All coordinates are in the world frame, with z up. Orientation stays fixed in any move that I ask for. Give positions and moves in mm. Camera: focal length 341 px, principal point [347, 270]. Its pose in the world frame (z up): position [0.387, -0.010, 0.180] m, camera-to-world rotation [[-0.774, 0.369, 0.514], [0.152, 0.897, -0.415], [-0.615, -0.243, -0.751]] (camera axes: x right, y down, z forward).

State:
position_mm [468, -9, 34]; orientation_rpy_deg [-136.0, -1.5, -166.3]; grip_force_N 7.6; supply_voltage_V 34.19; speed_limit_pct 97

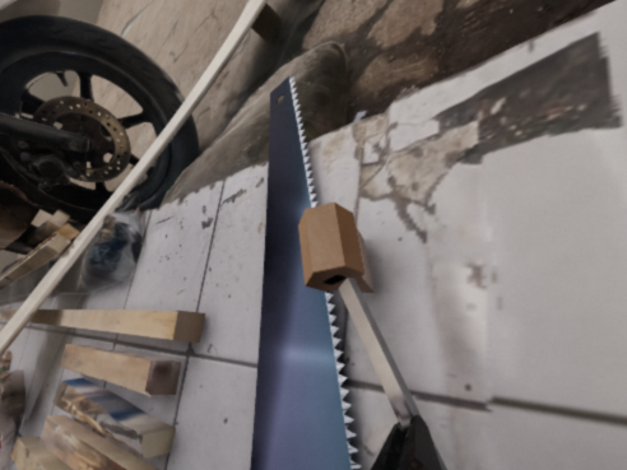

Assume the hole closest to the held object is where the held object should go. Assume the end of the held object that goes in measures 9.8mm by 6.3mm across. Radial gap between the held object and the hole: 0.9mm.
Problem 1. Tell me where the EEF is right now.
[468, -9, 34]
